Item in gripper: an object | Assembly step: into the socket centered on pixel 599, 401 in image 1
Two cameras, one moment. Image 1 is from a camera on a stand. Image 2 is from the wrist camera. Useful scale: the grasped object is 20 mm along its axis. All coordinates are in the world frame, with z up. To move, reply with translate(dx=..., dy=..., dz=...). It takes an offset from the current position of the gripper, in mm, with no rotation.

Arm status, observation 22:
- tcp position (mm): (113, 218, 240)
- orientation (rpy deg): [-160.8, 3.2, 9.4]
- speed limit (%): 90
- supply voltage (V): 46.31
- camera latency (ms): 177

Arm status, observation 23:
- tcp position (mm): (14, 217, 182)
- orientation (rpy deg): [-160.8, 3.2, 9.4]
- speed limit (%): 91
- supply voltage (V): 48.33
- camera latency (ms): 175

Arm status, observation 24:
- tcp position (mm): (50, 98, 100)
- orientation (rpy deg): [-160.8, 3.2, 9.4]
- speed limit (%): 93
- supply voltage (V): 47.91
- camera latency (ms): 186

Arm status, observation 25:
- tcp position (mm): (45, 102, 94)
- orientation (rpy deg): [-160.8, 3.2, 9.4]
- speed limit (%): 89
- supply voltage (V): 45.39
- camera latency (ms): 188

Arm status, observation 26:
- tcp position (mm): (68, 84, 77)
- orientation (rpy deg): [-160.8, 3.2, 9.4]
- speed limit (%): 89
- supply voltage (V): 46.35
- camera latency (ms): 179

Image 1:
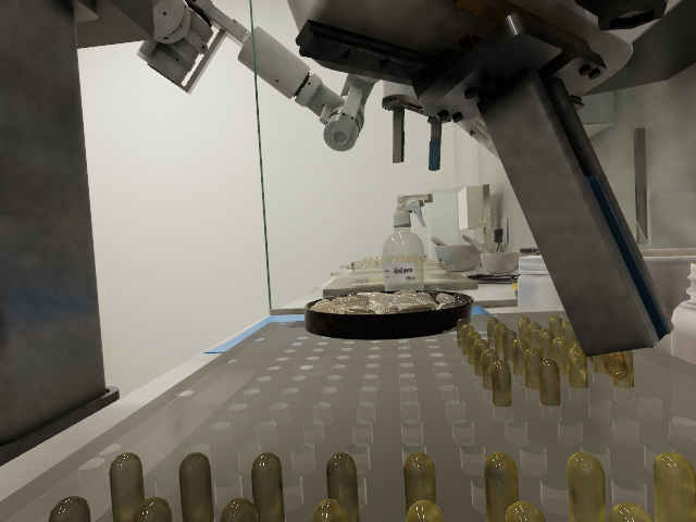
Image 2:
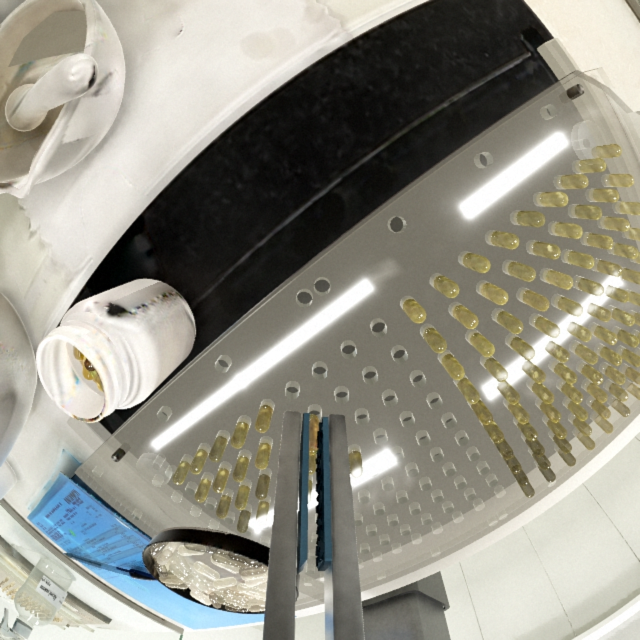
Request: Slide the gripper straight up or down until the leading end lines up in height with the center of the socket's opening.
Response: translate(dx=0, dy=0, dz=-8)
